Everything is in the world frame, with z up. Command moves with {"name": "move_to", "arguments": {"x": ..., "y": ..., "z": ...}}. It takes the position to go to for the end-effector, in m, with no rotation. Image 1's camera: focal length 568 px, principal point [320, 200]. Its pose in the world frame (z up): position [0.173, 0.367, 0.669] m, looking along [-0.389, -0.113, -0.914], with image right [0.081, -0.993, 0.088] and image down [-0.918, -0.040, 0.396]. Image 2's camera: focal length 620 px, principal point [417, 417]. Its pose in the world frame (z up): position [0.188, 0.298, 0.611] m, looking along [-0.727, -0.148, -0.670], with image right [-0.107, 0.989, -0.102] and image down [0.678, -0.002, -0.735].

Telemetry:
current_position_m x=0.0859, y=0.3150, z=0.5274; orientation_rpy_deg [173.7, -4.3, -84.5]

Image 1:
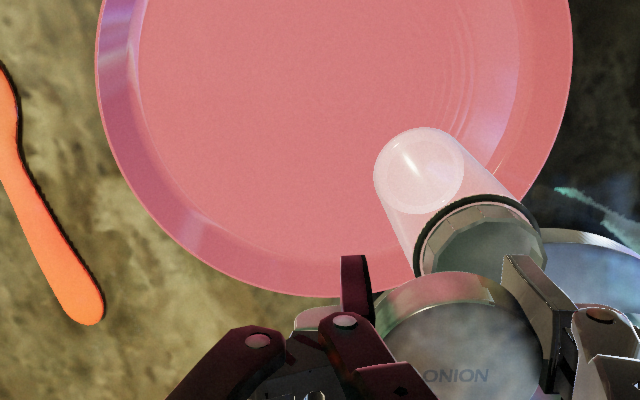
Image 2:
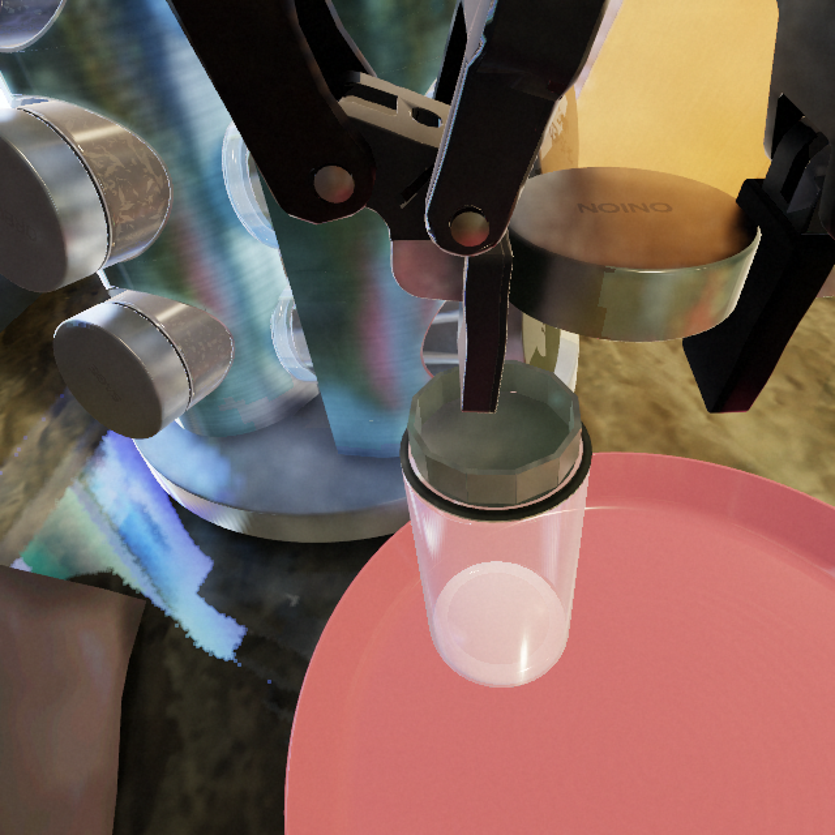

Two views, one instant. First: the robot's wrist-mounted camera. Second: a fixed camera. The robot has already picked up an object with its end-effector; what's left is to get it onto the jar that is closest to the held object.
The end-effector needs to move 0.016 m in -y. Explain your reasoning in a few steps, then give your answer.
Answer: Now at x=0.0859, y=0.3150, z=0.5274
Move by x=0.0000, y=-0.0160, z=0.0000
x: 0.0859 + 0.0000 = 0.0859
y: 0.3150 - 0.0160 = 0.2990
z: 0.5274 + 0.0000 = 0.5274
Answer: {"name": "move_to", "arguments": {"x": 0.0859, "y": 0.2990, "z": 0.5274}}
